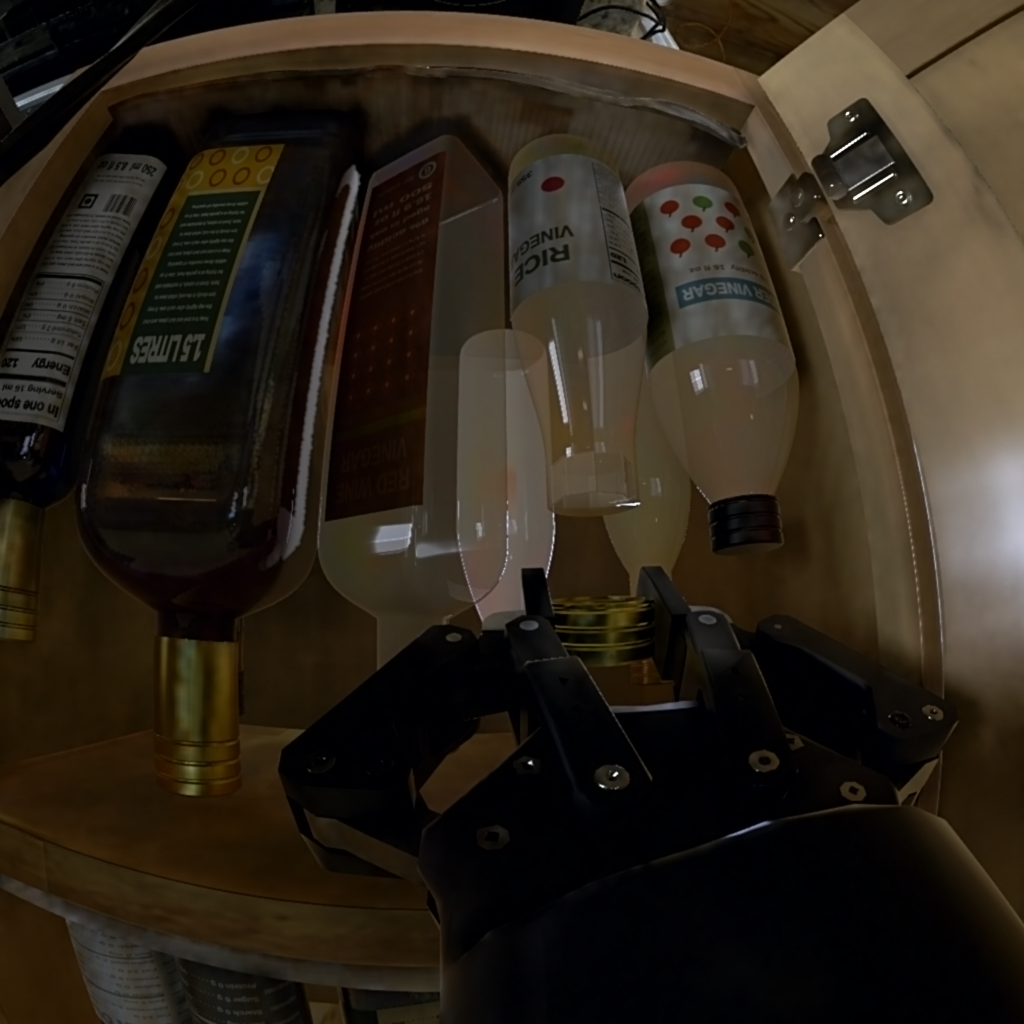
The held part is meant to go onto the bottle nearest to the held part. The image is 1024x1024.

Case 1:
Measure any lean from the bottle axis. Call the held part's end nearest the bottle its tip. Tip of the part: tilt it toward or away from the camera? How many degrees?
Away, 8°
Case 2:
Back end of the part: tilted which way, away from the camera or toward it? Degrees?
Away from the camera, 8°
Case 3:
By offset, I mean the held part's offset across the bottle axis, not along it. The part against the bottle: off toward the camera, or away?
toward the camera
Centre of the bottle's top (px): x=593, y=505
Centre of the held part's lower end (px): x=598, y=599
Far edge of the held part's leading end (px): x=598, y=596
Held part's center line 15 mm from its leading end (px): x=599, y=648
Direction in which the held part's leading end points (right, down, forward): [-0.02, -0.99, 0.11]
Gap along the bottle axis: 33.6 mm
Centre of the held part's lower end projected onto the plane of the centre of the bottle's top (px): x=593, y=493
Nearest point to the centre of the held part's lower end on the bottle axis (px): x=598, y=603
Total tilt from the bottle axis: 8°
